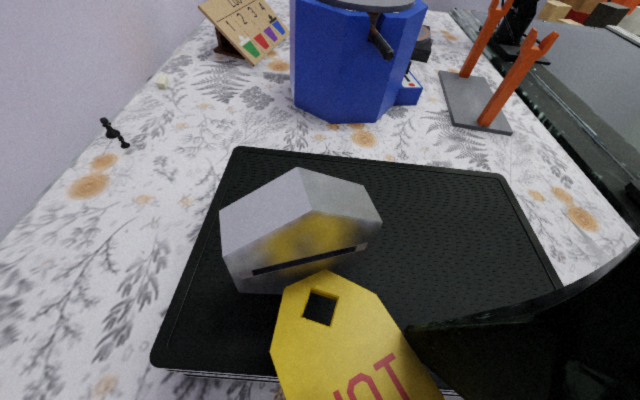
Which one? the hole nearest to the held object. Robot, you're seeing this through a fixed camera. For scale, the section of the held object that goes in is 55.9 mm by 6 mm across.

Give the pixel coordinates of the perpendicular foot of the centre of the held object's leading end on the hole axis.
(308, 266)

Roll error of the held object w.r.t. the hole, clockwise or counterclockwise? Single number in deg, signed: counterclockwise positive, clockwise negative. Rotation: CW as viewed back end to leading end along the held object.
1.5

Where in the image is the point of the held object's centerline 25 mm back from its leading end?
(325, 320)

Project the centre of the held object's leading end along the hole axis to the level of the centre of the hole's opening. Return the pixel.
(304, 274)

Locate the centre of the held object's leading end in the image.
(305, 280)

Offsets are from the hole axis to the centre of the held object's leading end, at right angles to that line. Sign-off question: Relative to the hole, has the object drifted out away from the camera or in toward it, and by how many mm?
Out away from the camera, 18.6 mm

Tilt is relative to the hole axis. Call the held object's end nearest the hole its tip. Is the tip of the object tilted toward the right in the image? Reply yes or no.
no

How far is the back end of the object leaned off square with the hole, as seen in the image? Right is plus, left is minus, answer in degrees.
10.6°

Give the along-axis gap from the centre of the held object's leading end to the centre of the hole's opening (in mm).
3.4

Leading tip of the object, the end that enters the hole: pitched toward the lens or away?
Away

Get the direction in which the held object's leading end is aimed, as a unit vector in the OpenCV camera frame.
[-0.46, -0.67, 0.58]
